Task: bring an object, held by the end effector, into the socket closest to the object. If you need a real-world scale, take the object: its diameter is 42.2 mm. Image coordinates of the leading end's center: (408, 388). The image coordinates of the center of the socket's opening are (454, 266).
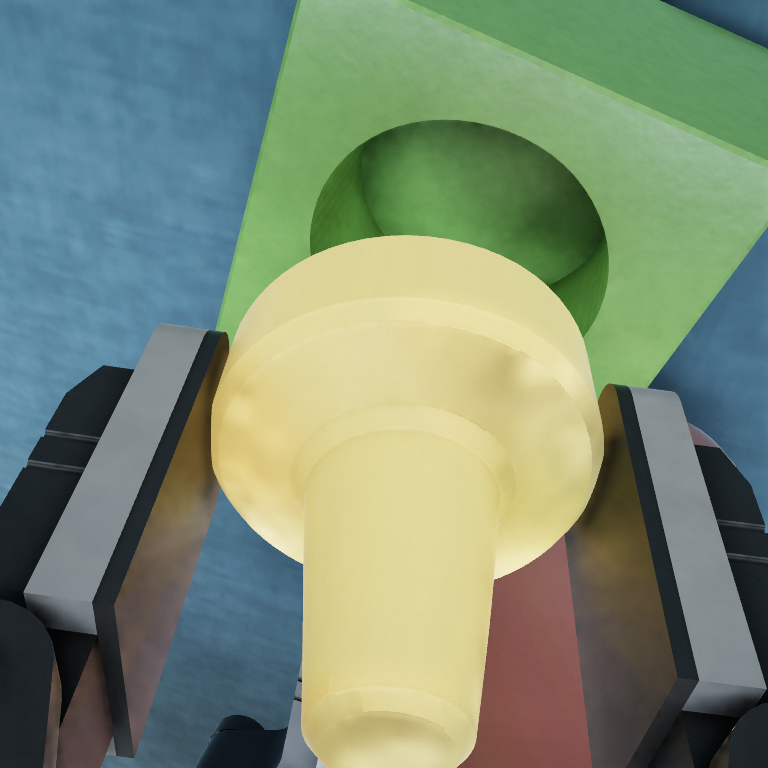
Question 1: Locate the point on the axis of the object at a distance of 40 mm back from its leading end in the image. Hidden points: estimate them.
(385, 703)
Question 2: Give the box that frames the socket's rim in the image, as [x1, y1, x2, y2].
[310, 119, 608, 386]
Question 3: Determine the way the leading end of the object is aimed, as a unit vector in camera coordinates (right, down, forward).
[0.07, -0.65, 0.76]
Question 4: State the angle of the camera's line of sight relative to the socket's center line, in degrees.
33 degrees
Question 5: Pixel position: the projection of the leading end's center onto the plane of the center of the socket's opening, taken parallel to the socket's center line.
(460, 256)
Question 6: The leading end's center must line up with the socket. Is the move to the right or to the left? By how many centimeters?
Left, 0.03 cm
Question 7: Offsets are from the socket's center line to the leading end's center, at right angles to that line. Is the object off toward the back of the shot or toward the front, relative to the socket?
Toward the front
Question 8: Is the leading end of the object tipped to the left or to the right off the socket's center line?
Left
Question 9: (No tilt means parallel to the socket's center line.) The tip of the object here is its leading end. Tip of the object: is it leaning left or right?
Left.
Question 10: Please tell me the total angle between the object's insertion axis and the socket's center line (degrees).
11 degrees
